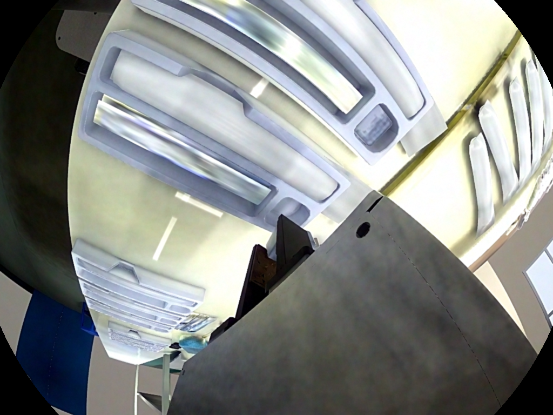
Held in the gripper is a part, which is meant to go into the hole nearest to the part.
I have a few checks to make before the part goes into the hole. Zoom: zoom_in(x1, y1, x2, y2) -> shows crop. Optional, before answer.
zoom_in(220, 170, 320, 270)
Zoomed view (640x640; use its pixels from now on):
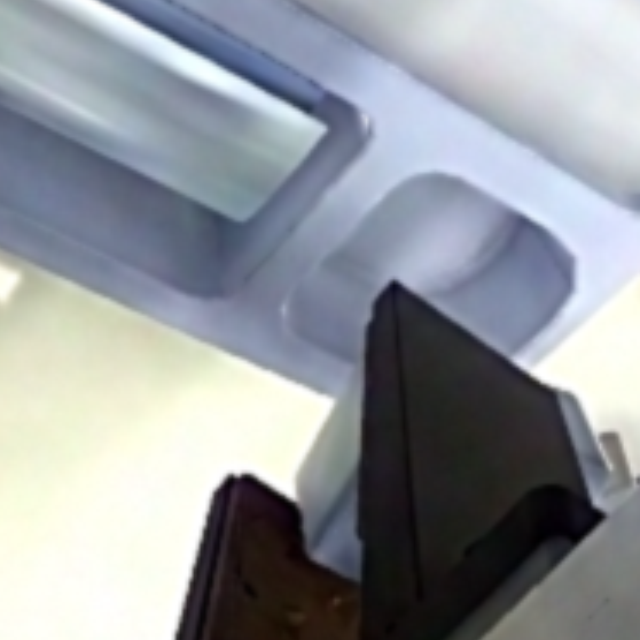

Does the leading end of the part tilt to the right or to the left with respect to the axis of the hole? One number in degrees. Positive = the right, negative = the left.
-3

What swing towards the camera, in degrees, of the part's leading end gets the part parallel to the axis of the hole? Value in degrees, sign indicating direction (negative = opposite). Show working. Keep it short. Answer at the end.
If it were straight, the part would be seen about 51° from end-on
It's seen about 40° from end-on
Its tail end leans 51 - 40 = 11° nearer to the camera, so its leading end points further from the camera
=> 11

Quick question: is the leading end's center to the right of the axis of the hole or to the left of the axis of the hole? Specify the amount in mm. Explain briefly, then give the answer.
Leading end at (434, 438), hole at (431, 293)
Gap along the axis ≈ 31.0 mm
Pushed straight in, it lands at (399, 280)
Its miss has a component of 27.7 px to the left
Scale that way ≈ 6.63 px/mm
Offset = 27.7 / 6.63 = 4.2 mm
=> left, 4.2 mm

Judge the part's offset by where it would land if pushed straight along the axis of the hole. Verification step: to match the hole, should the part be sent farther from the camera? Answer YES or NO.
YES

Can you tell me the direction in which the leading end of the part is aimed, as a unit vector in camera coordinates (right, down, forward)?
[-0.14, -0.49, 0.86]
